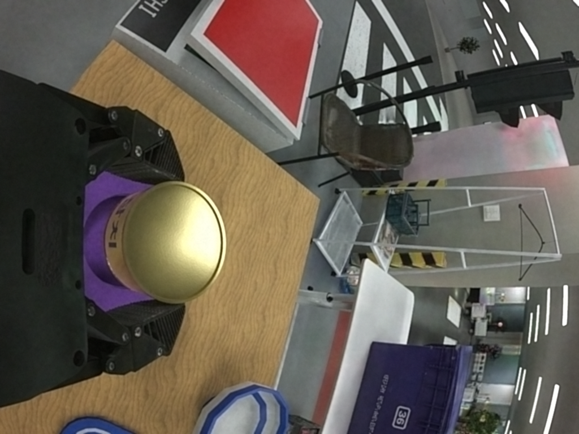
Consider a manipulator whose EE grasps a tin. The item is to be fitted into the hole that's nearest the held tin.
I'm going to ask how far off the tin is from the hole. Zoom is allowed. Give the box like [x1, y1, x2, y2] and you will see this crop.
[20, 140, 220, 340]
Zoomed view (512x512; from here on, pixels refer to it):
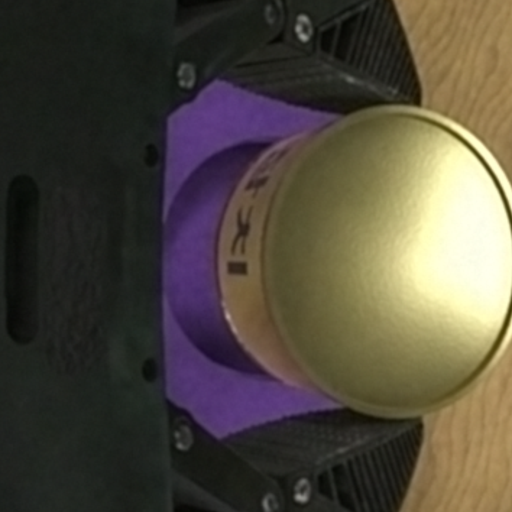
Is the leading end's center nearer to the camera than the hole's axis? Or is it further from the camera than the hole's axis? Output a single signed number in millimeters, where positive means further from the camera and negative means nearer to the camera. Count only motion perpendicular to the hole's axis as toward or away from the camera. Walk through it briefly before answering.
Leading end at (336, 261), hole at (276, 259)
Gap along the axis ≈ 34.1 mm
Pushed straight in, it lands at (301, 260)
Its miss has a component of 24.8 px further from the camera
Scale that way ≈ 2.89 px/mm
Offset = 24.8 / 2.89 = 8.6 mm
So: 8.6
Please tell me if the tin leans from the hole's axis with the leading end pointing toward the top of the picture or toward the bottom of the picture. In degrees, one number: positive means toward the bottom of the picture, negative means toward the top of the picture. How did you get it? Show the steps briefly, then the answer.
Leading end at (336, 261)
30 mm back along its center line: (388, 261)
If it were straight, that would be at (377, 262)
The difference has a component of 1.6 px toward the top of the picture
At about 4.07 px/mm, that's 1.6 / 4.07 = 0.4 mm
Its back end leans asin(0.4 / 30) = 1° that way, so its leading end points toward the bottom of the picture
So: 1
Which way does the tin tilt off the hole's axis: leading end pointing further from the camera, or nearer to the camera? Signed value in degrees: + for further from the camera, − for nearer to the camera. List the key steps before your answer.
Leading end at (336, 261)
30 mm back along its center line: (388, 261)
If it were straight, that would be at (377, 262)
The difference has a component of 11.6 px further from the camera
At about 3.63 px/mm, that's 11.6 / 3.63 = 3.2 mm
Its back end leans asin(3.2 / 30) = 6° that way, so its leading end points nearer to the camera
So: -6
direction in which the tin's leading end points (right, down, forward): [-0.81, 0.07, 0.59]
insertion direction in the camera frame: [-0.74, 0.06, 0.67]
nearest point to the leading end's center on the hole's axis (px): (308, 260)
